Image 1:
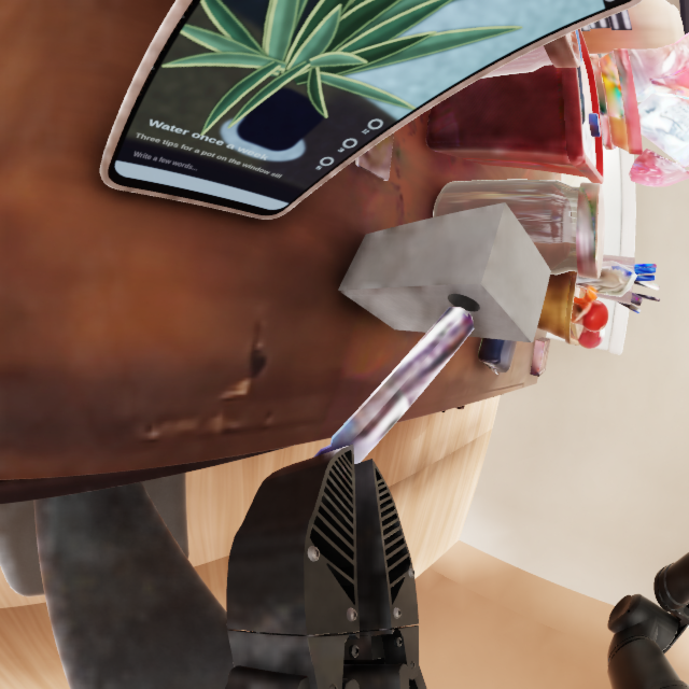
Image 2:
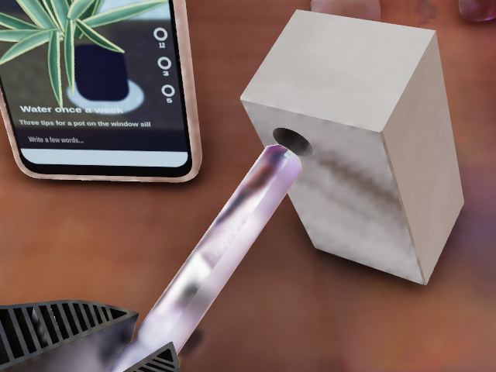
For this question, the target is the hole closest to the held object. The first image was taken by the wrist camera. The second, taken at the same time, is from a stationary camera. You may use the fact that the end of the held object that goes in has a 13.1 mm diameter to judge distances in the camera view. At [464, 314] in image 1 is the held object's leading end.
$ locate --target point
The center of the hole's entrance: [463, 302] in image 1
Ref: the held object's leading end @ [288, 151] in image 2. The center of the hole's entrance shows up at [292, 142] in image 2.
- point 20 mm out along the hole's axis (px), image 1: [446, 348]
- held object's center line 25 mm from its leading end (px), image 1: [424, 362]
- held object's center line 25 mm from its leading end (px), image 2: [241, 220]
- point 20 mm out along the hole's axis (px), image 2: [261, 194]
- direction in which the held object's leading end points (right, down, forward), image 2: [0.57, -0.82, 0.07]
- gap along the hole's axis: 4.3 mm
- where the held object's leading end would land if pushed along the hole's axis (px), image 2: [295, 140]
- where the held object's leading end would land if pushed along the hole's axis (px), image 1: [467, 304]
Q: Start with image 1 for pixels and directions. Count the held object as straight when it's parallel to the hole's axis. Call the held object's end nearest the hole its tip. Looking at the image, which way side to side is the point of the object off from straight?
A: Right
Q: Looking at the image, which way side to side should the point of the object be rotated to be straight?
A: Left
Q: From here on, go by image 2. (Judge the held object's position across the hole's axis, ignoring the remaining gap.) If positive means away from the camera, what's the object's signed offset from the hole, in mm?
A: -1.7 mm
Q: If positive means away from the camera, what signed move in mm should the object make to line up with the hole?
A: +1.7 mm
